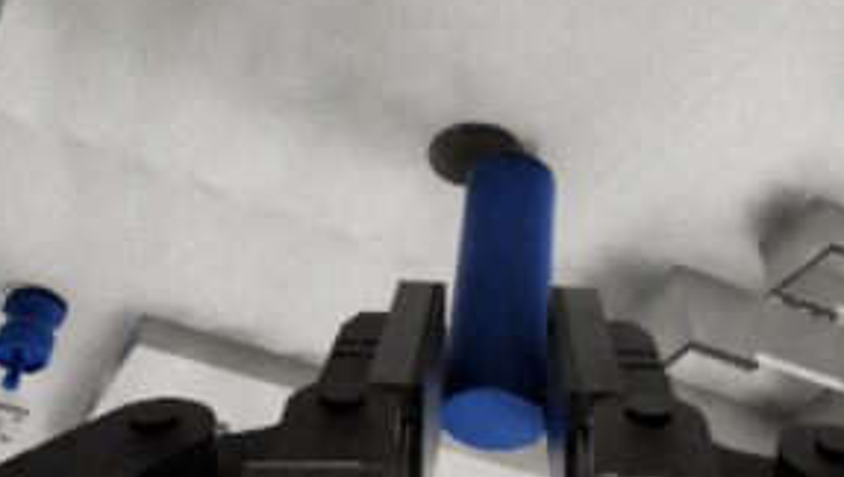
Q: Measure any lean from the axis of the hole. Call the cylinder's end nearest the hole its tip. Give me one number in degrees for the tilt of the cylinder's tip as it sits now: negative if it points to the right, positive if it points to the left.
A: -5°

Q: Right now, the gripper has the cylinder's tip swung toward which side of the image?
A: Right

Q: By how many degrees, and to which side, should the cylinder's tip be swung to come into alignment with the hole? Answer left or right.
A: 5 degrees, left

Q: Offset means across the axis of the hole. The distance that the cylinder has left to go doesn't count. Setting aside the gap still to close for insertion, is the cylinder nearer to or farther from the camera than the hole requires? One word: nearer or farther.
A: farther

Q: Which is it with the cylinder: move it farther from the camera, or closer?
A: Move it closer to the camera, 4.4 mm.

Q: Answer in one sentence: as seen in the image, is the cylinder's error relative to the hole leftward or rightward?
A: Its error is rightward.

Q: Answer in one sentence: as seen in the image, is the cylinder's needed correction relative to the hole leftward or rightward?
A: Its needed correction is leftward.

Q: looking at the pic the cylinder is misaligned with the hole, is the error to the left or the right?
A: to the right

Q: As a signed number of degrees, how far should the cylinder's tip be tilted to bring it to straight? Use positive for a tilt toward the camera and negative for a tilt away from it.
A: +4°

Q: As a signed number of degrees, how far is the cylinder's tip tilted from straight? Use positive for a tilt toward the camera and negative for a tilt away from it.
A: -4°
